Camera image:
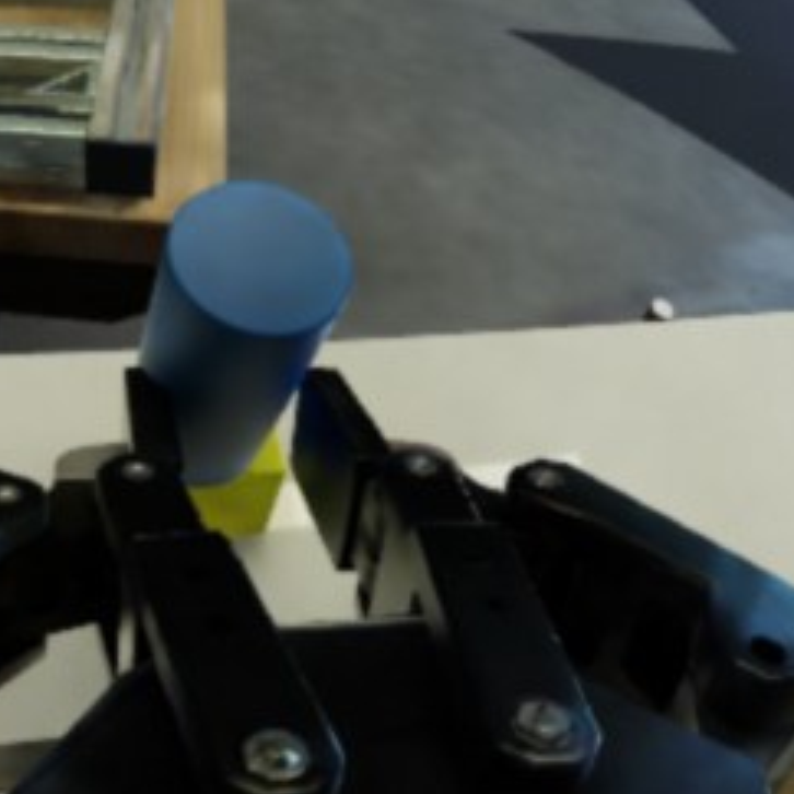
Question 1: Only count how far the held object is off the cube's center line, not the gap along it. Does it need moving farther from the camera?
Yes.
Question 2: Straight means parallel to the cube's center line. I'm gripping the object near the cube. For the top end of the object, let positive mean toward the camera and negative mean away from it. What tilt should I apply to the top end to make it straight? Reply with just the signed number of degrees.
-9.4
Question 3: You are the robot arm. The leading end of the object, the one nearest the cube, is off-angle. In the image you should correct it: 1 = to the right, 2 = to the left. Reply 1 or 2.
1
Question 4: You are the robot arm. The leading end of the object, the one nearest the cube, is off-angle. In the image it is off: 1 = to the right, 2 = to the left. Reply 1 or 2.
2
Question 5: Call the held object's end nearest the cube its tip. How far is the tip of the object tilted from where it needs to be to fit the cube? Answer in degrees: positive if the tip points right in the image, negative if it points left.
-6.5°
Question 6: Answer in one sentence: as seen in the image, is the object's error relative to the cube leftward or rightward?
Its error is leftward.
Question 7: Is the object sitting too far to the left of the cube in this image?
Yes
